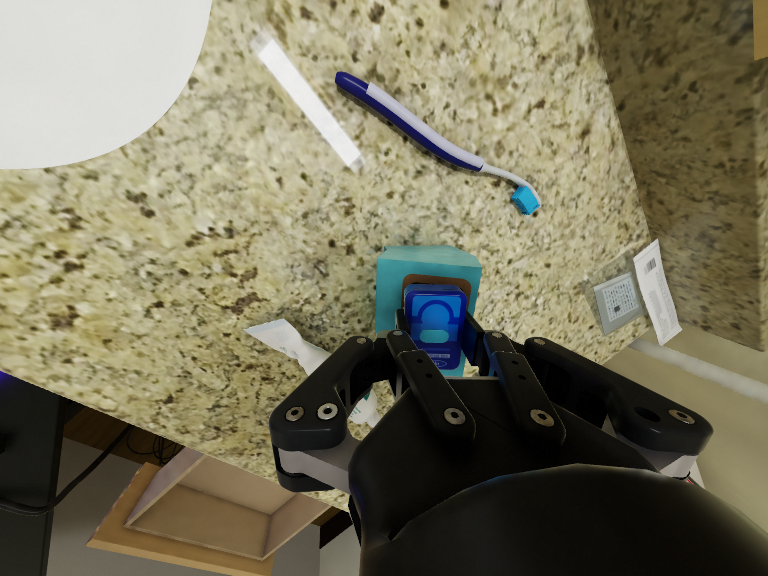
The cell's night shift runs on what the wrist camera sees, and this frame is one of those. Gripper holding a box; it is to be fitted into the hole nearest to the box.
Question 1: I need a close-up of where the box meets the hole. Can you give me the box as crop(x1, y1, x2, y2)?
crop(360, 240, 510, 390)
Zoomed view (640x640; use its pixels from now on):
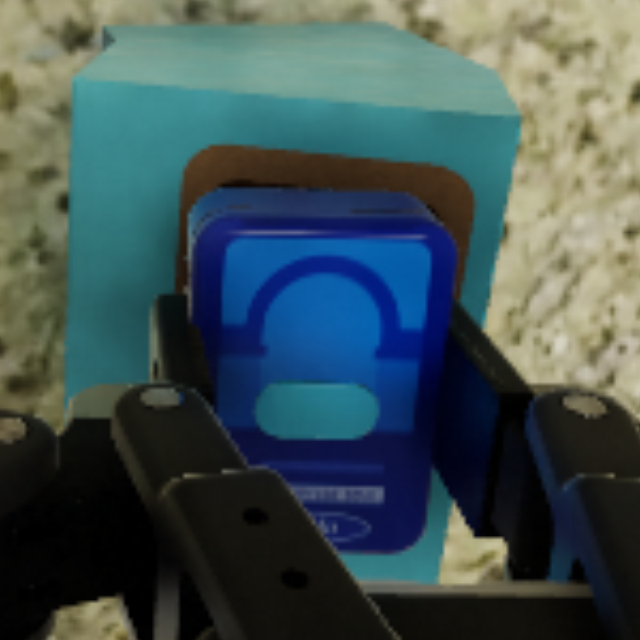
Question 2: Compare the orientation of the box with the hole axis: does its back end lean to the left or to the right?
Right
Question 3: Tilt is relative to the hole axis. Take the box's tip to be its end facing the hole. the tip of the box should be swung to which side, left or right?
right
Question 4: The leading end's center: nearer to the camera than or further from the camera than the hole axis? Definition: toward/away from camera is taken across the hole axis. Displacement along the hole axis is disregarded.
Nearer
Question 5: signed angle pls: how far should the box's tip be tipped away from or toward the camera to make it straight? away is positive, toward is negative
-3°
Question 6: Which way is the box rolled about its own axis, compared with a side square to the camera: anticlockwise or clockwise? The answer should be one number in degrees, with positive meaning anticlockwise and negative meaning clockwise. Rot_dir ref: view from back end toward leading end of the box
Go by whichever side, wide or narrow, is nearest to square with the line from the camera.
-21
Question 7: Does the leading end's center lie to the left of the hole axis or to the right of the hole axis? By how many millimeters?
Left, 1 mm
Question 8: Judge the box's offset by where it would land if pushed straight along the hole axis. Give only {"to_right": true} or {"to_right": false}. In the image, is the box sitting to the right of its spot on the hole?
{"to_right": false}
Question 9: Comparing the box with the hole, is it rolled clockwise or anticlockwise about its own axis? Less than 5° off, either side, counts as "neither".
neither
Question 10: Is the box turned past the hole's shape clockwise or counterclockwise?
counterclockwise
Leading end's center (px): (298, 346)
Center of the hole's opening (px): (306, 342)
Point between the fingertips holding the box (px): (296, 342)
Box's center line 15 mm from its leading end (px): (312, 388)
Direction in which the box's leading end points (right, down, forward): [0.04, -0.29, 0.96]
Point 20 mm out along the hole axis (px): (301, 400)
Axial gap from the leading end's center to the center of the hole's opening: 7 mm
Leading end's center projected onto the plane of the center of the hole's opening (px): (300, 327)
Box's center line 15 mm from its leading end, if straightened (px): (292, 391)
